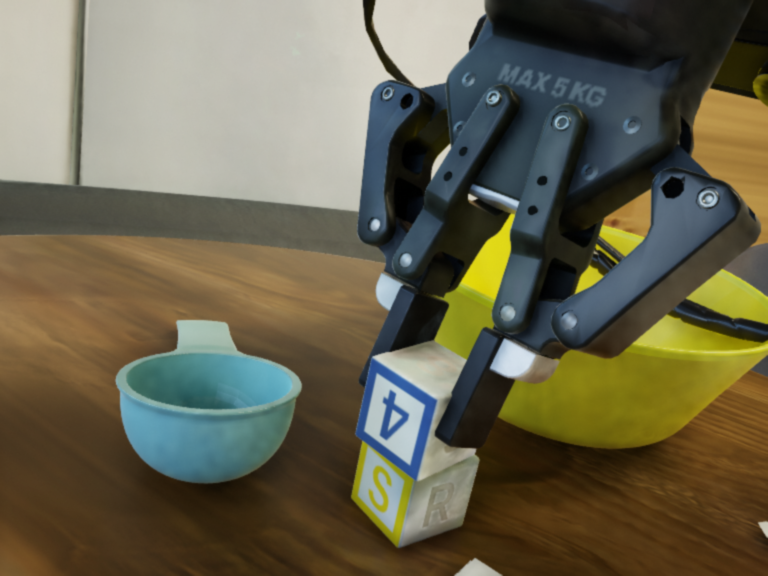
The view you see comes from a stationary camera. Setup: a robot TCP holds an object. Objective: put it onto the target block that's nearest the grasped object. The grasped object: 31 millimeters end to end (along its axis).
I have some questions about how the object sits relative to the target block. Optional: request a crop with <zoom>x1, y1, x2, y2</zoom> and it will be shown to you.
<zoom>280, 310, 510, 540</zoom>
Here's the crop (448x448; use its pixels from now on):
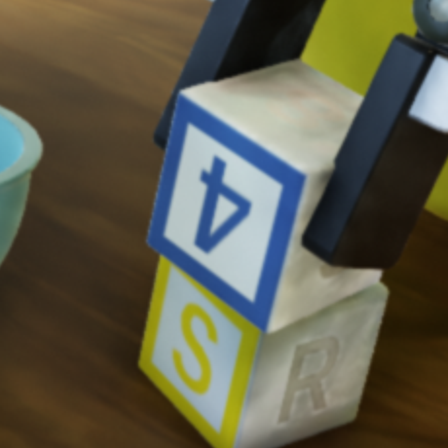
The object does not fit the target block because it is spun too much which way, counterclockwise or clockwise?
counterclockwise
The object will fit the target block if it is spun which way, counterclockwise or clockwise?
clockwise
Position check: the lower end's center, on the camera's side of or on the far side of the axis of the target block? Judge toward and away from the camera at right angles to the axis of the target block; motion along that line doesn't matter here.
Camera's side
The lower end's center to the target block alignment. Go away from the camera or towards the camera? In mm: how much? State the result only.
6.7 mm away
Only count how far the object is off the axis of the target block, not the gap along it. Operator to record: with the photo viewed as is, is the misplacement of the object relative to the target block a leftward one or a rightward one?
Leftward
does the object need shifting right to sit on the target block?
yes
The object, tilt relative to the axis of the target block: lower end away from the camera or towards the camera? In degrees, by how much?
0°
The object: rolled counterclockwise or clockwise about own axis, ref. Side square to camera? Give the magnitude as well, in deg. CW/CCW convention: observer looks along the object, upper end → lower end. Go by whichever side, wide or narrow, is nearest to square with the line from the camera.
36° clockwise
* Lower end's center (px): (262, 264)
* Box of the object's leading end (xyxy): [141, 200, 382, 338]
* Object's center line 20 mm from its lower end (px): (286, 164)
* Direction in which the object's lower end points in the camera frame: [-0.18, 0.91, 0.36]
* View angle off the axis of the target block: 58°
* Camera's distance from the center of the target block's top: 27.2 cm
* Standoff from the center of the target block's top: 2.8 mm
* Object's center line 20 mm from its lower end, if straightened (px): (285, 164)
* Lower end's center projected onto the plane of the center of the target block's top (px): (259, 277)
